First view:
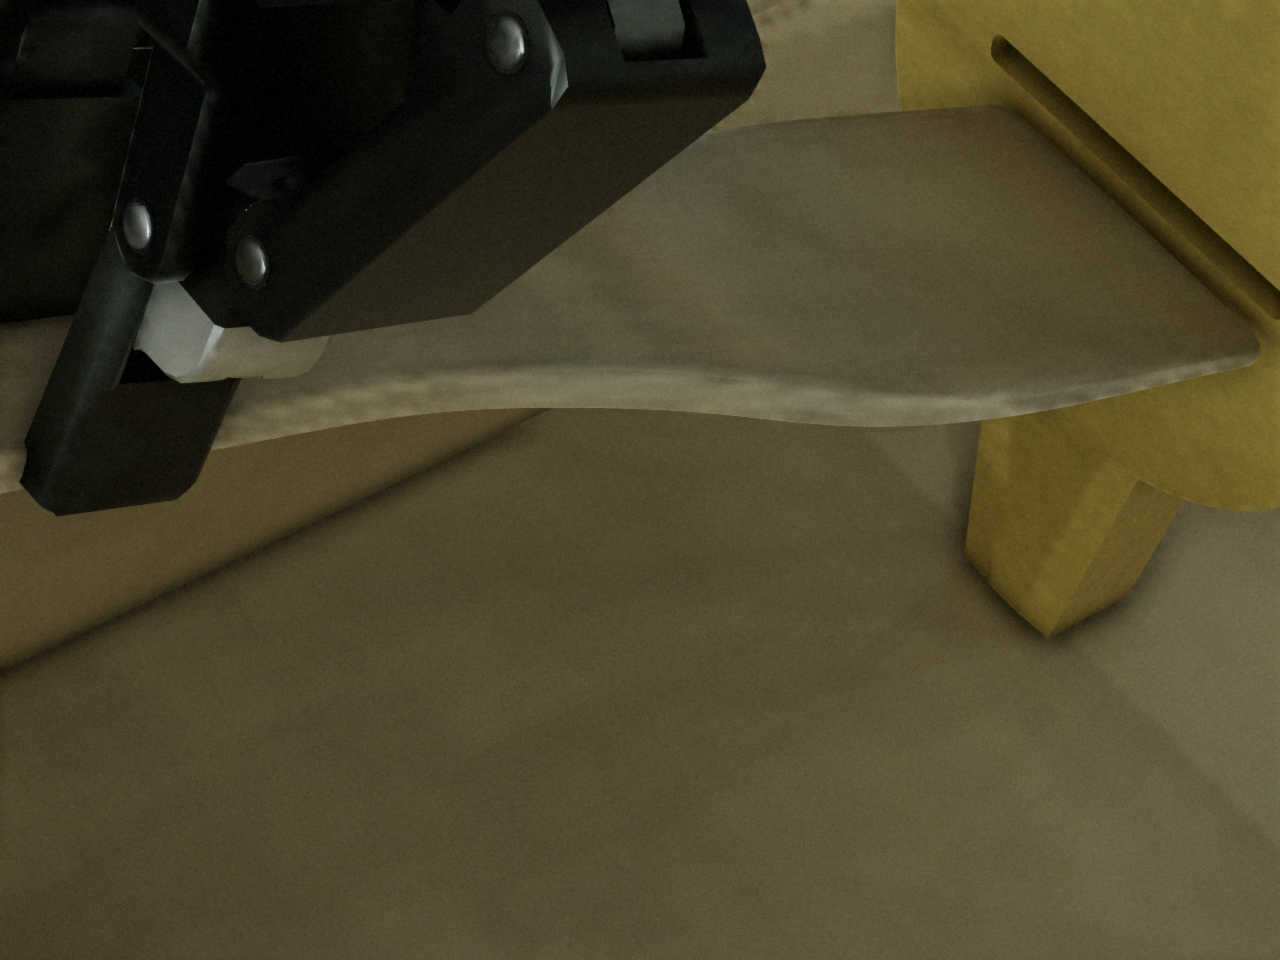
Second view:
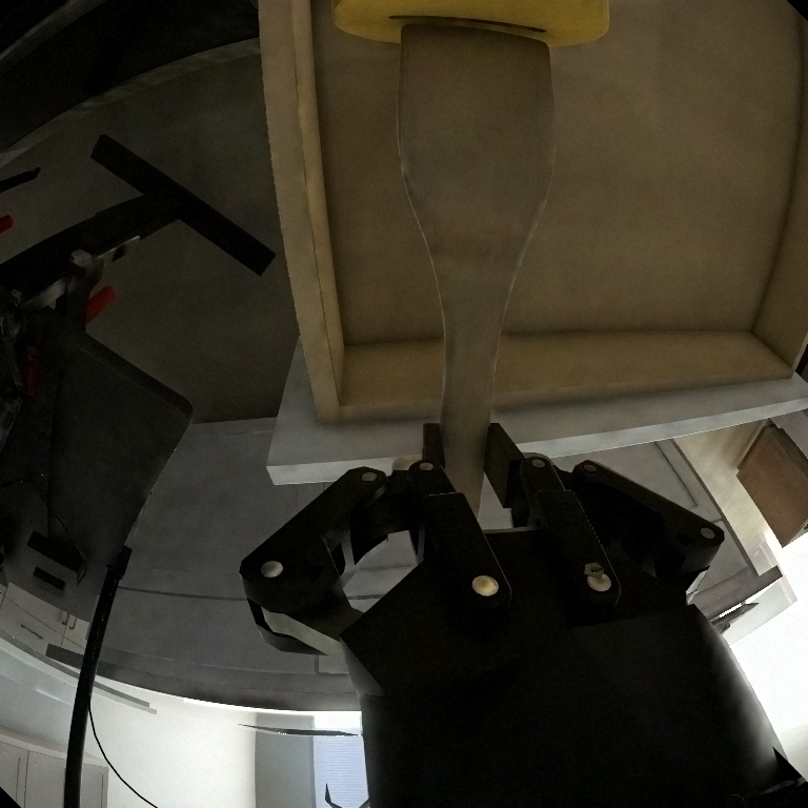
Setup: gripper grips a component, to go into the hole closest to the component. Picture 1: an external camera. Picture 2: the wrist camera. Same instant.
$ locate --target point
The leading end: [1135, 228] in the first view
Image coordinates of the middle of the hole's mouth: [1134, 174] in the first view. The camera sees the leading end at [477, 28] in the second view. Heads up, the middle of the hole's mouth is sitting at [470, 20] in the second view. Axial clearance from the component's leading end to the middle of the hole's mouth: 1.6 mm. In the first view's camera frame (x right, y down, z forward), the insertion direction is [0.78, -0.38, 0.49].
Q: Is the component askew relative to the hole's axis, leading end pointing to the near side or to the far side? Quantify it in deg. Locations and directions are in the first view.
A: Far side, 11°
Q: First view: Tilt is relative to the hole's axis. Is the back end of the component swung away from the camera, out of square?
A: No
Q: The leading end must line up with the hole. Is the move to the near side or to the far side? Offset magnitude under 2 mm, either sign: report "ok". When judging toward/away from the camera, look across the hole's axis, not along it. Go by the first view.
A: Near side
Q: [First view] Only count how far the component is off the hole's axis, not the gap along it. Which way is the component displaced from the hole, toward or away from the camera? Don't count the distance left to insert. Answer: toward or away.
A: away
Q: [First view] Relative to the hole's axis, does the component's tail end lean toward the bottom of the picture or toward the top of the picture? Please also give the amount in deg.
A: Up, 12°
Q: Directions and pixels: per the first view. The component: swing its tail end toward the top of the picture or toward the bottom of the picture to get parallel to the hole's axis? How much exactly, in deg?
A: Down, 12°
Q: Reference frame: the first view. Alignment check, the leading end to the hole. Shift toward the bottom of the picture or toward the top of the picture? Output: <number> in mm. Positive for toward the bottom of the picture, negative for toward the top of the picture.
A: -7
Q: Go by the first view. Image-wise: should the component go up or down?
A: Up
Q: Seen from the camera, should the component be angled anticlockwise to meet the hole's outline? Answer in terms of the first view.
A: No
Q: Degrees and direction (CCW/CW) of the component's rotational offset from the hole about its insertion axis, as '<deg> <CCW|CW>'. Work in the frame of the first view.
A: 3 CCW
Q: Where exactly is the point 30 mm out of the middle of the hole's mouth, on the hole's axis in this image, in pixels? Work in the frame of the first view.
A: [975, 250]
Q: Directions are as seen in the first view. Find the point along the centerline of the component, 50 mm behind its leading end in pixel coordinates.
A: [879, 269]
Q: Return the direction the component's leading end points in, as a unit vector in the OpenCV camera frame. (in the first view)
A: [0.76, -0.14, 0.64]
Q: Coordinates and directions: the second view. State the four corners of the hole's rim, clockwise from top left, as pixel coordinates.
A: [389, 15], [548, 30], [543, 32], [388, 19]
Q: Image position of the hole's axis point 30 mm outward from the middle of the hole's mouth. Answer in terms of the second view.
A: [472, 87]
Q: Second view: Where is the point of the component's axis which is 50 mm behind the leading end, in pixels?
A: [479, 133]
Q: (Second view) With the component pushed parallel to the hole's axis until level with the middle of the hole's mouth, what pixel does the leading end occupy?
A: [477, 25]
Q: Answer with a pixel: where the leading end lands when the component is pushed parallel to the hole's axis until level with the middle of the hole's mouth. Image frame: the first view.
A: [1144, 224]
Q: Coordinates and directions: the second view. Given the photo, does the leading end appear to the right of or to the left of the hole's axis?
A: Right
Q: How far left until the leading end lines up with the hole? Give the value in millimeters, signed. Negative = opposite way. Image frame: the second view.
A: 2
